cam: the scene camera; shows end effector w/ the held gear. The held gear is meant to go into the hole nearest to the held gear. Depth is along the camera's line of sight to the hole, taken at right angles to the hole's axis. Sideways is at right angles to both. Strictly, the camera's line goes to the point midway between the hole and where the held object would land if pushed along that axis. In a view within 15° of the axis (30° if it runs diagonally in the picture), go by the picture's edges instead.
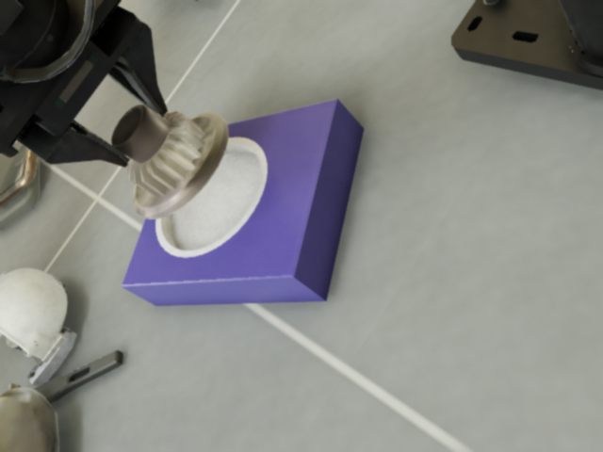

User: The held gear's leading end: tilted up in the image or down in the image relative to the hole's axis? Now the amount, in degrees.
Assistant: 0°
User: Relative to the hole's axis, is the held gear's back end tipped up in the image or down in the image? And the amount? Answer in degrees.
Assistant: 0°
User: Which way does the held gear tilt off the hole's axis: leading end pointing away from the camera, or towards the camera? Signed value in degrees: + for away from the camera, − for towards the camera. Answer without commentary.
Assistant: -8
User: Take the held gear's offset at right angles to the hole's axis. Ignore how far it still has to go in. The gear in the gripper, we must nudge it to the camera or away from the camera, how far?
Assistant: To the camera, 7.5 mm.
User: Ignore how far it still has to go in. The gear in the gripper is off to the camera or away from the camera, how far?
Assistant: Away from the camera, 7.5 mm.
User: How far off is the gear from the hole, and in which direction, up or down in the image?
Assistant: 3.7 mm up
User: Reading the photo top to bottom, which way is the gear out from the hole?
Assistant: Toward the top
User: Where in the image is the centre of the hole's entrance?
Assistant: (209, 195)
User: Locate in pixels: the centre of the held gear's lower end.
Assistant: (183, 168)
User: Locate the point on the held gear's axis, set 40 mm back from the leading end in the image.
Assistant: (134, 130)
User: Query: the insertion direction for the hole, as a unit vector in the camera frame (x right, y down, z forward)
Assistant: [0.56, 0.47, 0.69]
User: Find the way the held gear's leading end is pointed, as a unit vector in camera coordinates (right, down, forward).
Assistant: [0.63, 0.52, 0.58]
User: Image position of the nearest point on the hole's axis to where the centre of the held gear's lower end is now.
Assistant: (185, 176)
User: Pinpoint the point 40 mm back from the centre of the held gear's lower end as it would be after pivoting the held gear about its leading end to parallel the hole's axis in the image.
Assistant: (138, 132)
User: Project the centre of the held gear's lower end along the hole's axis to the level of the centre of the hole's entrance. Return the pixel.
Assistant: (207, 186)
